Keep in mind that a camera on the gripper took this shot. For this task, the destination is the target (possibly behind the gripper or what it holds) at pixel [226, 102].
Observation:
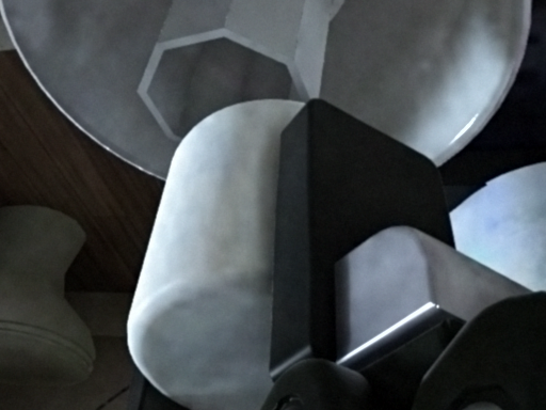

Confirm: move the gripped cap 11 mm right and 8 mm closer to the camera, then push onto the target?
Not yet. That move goes the wrong way. Swing the gripped cap's rear end 9° farther from the camera, pivoting on its leading end. Shift the gripped cap 11 mm left and 8 mm closer to the camera. Then guide it straight on.

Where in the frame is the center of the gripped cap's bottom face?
[277, 182]

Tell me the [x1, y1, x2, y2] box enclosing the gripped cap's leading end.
[174, 94, 383, 252]

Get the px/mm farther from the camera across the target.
4.5

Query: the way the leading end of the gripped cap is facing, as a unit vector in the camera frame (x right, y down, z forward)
[0.10, -0.67, 0.74]

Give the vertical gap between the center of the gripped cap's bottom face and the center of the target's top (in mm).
7 mm

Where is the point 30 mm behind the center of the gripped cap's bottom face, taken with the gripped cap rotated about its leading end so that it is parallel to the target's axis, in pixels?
[246, 355]

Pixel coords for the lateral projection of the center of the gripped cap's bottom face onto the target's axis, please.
[217, 136]

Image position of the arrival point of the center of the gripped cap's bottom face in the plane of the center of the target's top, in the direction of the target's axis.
[283, 148]
